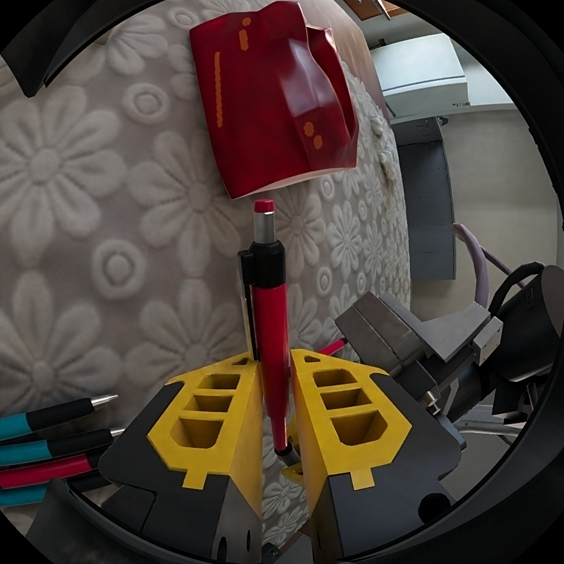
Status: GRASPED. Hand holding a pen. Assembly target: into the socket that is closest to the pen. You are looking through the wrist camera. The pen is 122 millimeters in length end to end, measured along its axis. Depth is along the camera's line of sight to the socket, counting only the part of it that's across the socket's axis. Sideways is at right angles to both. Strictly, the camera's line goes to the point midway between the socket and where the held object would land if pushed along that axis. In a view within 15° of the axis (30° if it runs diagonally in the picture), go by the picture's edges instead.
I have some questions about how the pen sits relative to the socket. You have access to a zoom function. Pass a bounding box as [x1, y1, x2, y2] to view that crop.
[230, 400, 330, 500]
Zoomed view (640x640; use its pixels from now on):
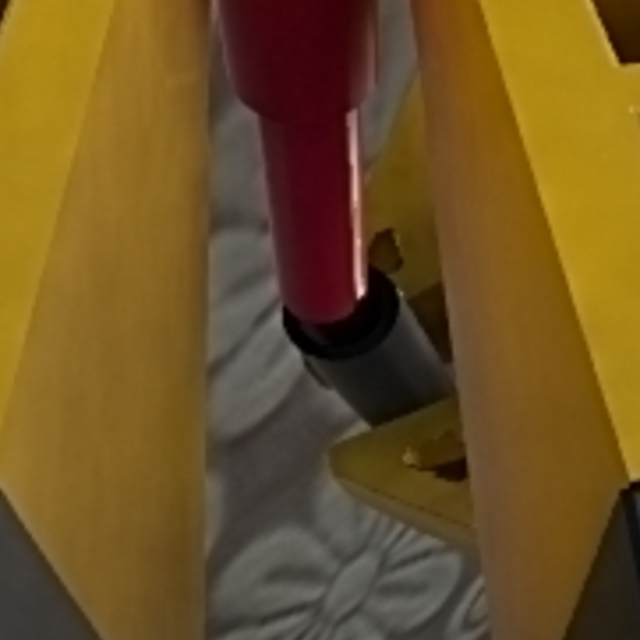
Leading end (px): (322, 285)
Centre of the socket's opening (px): (340, 308)
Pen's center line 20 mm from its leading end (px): (312, 172)
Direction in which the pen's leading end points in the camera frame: [0.03, 0.90, 0.43]
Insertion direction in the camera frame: [0.23, 0.83, 0.50]
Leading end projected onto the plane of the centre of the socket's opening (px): (339, 308)
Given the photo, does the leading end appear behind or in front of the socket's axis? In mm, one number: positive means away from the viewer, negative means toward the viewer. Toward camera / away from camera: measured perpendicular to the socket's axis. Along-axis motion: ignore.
0.0
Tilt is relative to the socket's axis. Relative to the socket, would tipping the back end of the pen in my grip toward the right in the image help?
No
